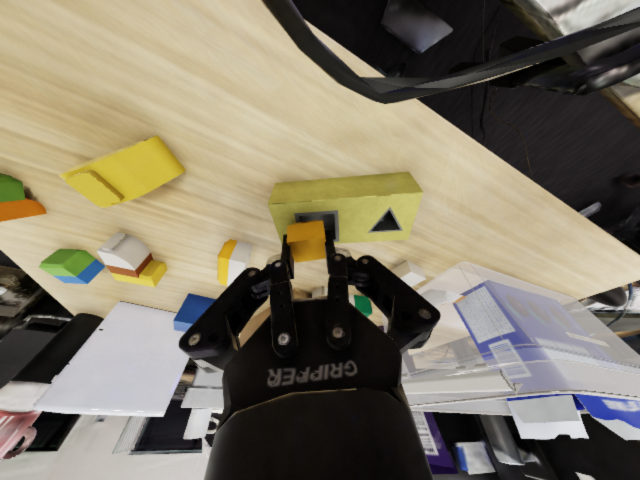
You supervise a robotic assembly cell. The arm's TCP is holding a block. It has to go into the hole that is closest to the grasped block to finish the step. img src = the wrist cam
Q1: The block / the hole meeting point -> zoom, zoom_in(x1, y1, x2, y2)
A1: zoom_in(240, 160, 360, 280)
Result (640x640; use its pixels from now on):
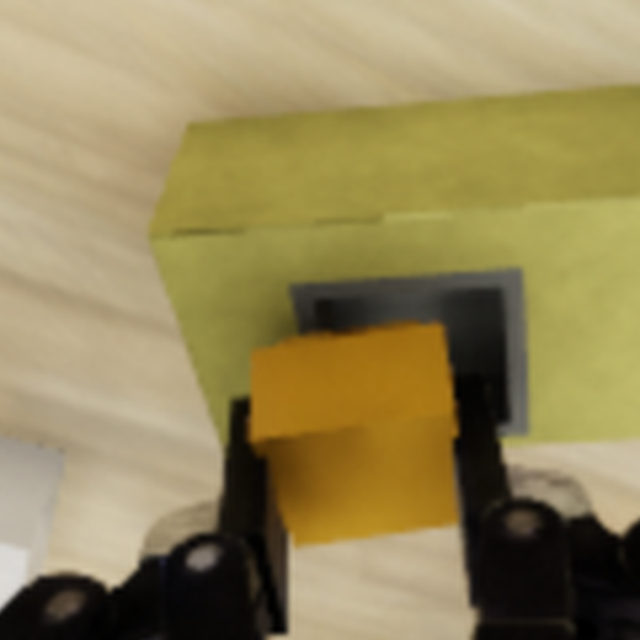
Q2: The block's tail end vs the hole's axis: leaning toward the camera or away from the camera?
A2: Away
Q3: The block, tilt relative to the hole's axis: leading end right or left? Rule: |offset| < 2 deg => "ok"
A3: Left
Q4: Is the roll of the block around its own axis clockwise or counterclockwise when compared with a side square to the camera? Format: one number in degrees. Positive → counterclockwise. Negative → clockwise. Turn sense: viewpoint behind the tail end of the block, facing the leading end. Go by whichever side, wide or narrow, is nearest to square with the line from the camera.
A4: +7
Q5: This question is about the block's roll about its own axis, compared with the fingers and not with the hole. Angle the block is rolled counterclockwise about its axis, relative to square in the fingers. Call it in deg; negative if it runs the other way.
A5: +4
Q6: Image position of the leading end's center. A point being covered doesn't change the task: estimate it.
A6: (361, 377)
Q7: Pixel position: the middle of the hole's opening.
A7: (417, 365)
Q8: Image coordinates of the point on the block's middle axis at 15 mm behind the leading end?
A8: (365, 443)
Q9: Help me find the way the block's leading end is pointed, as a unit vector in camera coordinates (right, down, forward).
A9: [-0.09, -0.78, 0.62]
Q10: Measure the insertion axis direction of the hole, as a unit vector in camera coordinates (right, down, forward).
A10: [0.02, -0.71, 0.71]
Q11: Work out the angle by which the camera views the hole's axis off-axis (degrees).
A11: 41
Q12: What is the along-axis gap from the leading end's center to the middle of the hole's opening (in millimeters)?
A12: 2.9
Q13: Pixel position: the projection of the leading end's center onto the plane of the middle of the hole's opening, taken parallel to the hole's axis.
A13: (362, 367)
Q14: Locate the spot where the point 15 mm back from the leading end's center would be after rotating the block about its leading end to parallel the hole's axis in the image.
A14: (355, 437)
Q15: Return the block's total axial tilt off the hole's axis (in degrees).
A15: 9
